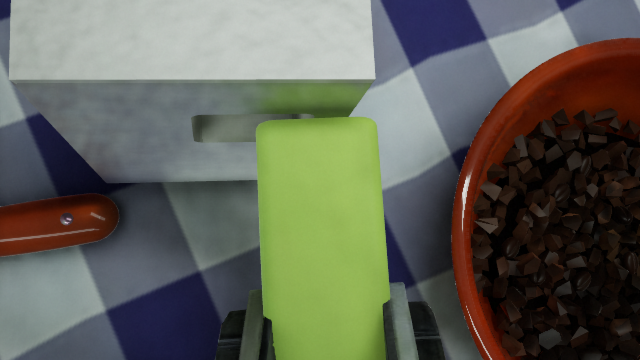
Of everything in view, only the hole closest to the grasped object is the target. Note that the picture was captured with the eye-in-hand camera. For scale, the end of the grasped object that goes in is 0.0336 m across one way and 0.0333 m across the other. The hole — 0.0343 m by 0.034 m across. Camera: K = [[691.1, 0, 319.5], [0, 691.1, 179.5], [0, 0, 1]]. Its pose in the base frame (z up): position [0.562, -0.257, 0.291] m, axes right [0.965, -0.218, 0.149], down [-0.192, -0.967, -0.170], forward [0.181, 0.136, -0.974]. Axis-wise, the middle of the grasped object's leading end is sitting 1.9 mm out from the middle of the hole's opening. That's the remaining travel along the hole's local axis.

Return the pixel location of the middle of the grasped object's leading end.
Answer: (313, 130)

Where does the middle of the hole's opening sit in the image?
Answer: (250, 129)

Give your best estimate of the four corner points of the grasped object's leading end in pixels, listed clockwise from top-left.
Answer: (256, 118), (376, 113), (362, 141), (259, 145)

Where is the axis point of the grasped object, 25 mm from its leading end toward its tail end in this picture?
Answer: (318, 215)

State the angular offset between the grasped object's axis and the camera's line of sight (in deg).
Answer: 75.8

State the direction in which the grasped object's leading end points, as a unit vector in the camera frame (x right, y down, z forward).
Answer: [-0.06, -0.98, 0.18]

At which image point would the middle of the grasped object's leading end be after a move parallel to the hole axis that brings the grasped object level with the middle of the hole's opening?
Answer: (313, 124)

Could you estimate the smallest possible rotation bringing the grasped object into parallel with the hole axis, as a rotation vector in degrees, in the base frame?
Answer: [1, 0, 0]

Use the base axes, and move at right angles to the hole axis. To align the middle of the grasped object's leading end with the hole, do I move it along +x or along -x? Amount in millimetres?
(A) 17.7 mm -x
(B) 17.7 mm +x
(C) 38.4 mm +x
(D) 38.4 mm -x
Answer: A

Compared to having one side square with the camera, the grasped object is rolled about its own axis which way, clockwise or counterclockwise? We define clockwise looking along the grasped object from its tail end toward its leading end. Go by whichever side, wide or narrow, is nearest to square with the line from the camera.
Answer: Clockwise

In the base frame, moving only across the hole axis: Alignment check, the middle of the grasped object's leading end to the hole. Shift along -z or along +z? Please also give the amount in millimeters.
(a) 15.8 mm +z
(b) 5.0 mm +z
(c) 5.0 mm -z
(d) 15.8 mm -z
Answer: c

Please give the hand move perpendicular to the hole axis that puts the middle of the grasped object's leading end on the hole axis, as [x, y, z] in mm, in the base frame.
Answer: [-17.7, 3.1, -5.0]

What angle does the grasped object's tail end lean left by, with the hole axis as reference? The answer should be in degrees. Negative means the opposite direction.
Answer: -0.4

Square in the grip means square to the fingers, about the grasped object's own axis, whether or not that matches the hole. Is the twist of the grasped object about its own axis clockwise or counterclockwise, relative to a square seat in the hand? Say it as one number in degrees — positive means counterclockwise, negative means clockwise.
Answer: -6.1

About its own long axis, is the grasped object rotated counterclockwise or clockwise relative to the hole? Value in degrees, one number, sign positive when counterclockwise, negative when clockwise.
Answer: +5.0

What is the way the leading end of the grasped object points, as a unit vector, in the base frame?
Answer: [0.17, 0.99, -0.01]

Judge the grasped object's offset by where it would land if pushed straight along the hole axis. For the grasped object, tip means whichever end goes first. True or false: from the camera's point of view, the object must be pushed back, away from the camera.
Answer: True

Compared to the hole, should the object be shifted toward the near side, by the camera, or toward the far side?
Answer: Toward the far side, 3.1 mm.

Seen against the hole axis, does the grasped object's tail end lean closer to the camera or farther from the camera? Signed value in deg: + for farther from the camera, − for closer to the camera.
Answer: -0.7

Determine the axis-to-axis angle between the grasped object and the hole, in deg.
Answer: 0.8
